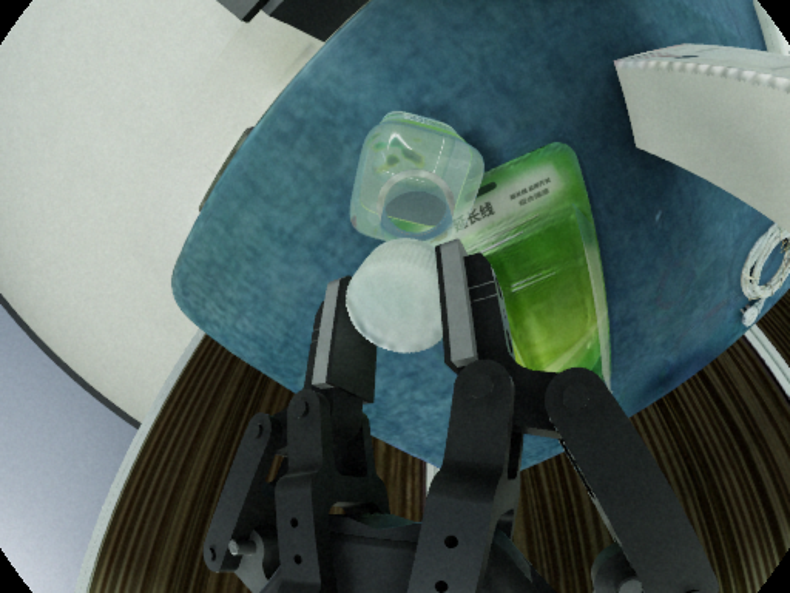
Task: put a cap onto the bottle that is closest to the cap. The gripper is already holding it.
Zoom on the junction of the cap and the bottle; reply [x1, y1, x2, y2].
[290, 110, 520, 340]
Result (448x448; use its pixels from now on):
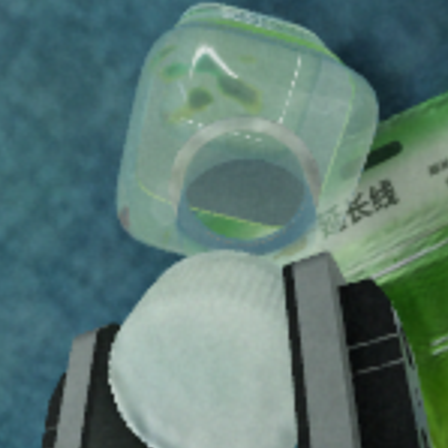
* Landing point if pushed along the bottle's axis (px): [232, 246]
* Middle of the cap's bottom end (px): [231, 338]
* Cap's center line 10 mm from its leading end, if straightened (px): [230, 374]
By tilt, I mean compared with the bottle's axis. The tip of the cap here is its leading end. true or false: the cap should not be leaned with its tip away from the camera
true
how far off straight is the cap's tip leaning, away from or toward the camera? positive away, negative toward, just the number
+6°
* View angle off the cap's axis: 30°
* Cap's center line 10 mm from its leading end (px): [218, 368]
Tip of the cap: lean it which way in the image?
Left
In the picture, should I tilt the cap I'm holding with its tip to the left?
Yes
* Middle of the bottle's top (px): [245, 190]
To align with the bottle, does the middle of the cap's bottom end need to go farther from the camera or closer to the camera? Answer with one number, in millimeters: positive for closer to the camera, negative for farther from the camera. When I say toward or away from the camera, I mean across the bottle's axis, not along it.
13.3
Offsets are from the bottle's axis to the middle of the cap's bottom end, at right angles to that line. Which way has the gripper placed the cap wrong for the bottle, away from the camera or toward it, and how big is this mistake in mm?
Away from the camera, 13.3 mm.
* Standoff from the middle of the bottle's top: 36.2 mm
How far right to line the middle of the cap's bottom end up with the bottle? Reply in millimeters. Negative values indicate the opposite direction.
3.0
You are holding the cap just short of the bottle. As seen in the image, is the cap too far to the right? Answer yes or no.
No
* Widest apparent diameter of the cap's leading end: 187 px
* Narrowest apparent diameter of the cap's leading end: 161 px
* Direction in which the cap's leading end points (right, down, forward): [0.23, -0.50, 0.84]
